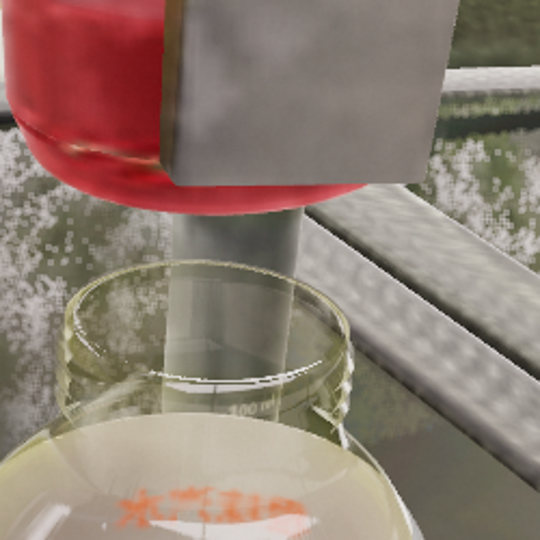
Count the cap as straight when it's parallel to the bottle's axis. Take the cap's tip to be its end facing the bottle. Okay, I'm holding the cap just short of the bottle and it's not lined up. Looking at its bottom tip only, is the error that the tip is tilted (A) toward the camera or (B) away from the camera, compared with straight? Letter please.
B
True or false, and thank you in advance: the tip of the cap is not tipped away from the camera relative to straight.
False
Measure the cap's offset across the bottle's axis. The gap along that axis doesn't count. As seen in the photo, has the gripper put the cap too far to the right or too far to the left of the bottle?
It has put it too far to the right.
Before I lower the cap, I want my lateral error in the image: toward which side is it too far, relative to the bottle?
The right.
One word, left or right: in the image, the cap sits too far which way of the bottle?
right
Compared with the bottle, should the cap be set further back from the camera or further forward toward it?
Further back
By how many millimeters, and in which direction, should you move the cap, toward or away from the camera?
1.5 mm away from the camera
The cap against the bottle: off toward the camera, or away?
toward the camera
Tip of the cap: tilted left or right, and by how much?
Right by 8°
